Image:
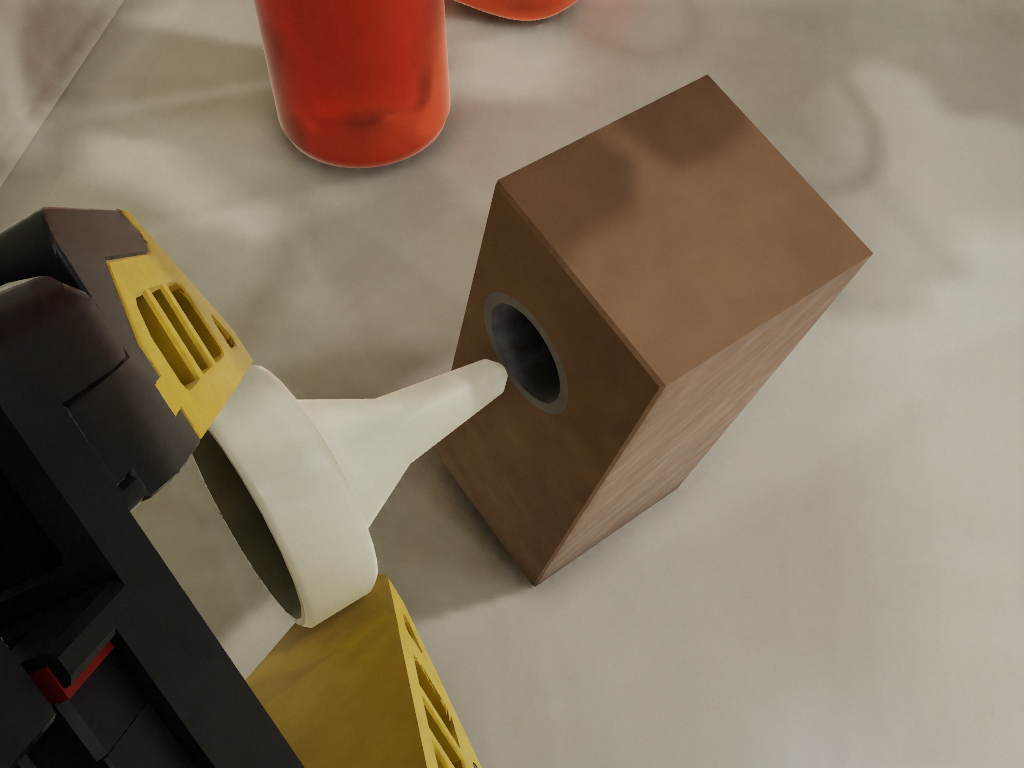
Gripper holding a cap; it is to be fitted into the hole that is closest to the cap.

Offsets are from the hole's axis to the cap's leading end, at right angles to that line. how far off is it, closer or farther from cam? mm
farther, 3.9 mm
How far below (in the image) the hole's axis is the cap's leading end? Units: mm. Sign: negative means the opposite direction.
0.6
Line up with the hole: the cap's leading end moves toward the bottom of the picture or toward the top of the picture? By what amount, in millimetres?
up, 0.6 mm
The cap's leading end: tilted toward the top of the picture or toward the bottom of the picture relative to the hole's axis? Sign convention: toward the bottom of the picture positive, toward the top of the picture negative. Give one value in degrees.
1
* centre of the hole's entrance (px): (524, 353)
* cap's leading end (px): (502, 370)
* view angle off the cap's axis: 67°
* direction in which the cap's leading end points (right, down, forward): [0.80, -0.45, 0.40]
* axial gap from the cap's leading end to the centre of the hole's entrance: 3.5 mm
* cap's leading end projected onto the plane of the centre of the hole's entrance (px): (518, 361)
